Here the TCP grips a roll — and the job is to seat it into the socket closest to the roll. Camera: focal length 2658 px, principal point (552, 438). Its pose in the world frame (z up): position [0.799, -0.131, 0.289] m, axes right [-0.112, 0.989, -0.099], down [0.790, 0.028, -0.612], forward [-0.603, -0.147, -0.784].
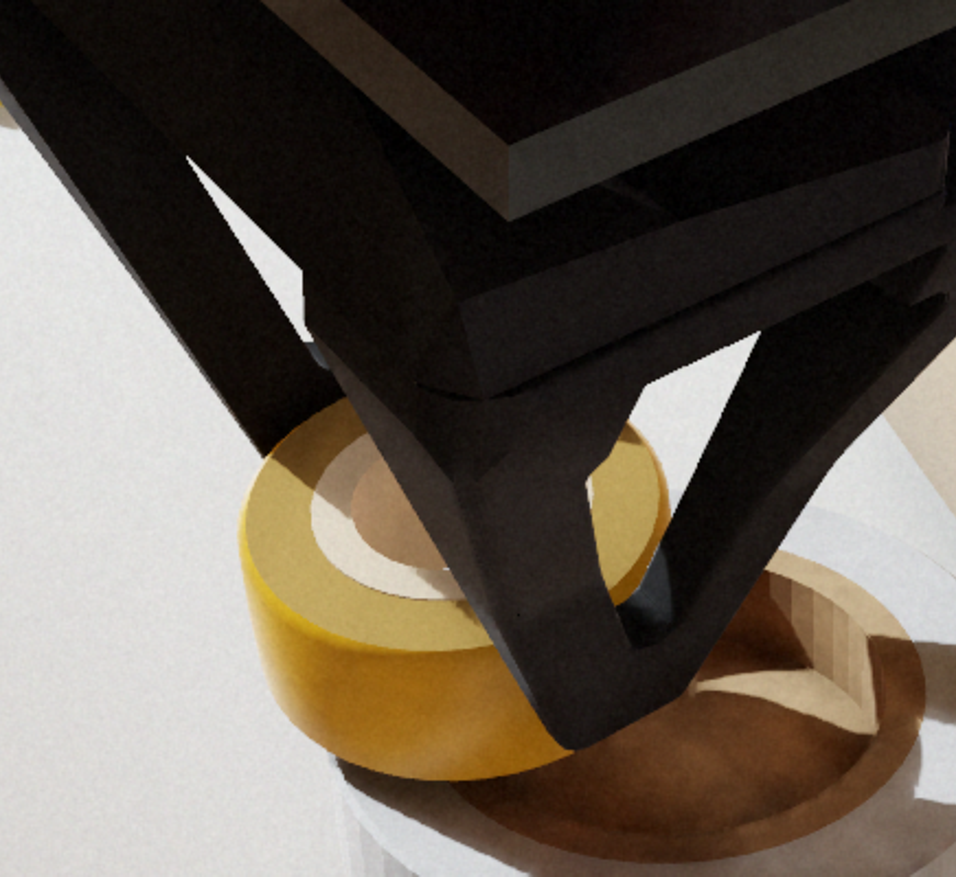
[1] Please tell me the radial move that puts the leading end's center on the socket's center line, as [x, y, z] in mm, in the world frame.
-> [1.4, 20.9, 0.4]
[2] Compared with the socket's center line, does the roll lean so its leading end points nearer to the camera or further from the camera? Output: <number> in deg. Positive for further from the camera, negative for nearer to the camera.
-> +7
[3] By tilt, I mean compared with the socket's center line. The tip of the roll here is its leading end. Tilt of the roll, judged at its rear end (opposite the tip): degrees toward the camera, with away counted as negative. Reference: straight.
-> 7°
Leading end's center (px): (468, 632)
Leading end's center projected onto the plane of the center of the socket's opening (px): (472, 670)
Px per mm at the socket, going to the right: 9.7
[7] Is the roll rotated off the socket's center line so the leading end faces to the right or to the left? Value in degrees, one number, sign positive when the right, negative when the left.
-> +1
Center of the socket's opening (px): (670, 687)
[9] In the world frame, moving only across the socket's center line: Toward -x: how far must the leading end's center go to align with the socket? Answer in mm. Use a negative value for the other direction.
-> -1.4
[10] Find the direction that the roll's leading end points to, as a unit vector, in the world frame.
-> [0.19, -0.01, -0.98]
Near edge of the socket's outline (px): (688, 833)
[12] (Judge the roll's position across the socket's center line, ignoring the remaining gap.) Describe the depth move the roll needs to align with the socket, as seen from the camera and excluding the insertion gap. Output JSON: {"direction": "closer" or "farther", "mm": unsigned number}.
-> {"direction": "closer", "mm": 5.1}
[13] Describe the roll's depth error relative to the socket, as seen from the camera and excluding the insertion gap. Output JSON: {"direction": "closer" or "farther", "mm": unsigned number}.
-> {"direction": "farther", "mm": 5.1}
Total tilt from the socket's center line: 7 deg
